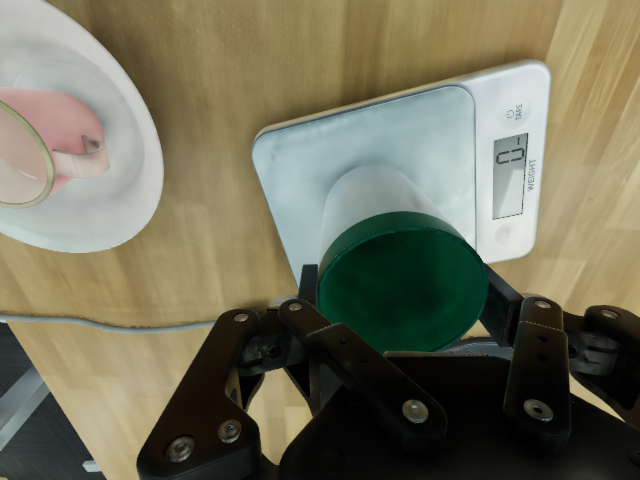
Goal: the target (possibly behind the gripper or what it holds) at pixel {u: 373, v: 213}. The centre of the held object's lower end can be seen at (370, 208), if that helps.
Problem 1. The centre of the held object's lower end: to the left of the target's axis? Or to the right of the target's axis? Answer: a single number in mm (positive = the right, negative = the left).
-1
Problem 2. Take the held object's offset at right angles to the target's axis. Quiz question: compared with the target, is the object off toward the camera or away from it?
Toward it
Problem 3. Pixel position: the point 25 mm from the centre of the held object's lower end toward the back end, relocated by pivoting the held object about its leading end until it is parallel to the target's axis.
(375, 225)
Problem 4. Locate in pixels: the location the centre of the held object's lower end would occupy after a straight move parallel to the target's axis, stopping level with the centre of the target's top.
(368, 202)
